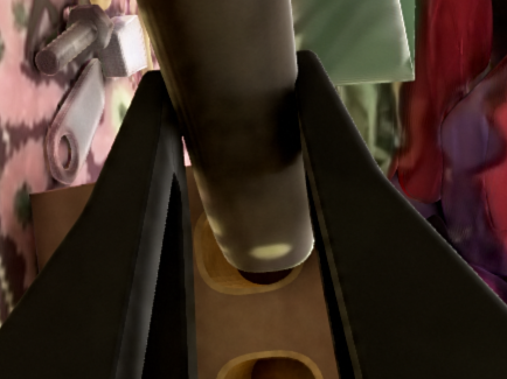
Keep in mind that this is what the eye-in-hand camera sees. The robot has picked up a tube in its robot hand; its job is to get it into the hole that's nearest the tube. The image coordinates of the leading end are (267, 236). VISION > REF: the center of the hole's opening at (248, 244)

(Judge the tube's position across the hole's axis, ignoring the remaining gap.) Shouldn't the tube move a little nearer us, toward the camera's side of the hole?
No
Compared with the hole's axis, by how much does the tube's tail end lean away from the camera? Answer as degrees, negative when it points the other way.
-10
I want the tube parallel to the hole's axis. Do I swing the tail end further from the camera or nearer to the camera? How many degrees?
10 degrees further
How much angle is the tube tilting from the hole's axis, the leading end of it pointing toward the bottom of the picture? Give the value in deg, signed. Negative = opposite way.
19
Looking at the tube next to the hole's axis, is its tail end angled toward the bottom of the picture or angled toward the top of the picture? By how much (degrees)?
19 degrees up
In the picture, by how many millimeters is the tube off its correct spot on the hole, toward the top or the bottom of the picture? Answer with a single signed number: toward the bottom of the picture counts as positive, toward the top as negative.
-1.7 mm
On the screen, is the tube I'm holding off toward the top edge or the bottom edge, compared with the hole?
top
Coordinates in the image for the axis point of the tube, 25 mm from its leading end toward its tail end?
(257, 189)
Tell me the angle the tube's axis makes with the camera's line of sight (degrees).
20
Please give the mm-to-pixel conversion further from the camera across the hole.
4.7
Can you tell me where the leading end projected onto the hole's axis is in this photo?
(244, 244)
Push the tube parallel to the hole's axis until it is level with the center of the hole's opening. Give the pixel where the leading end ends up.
(271, 237)
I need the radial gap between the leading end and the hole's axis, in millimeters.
5.0
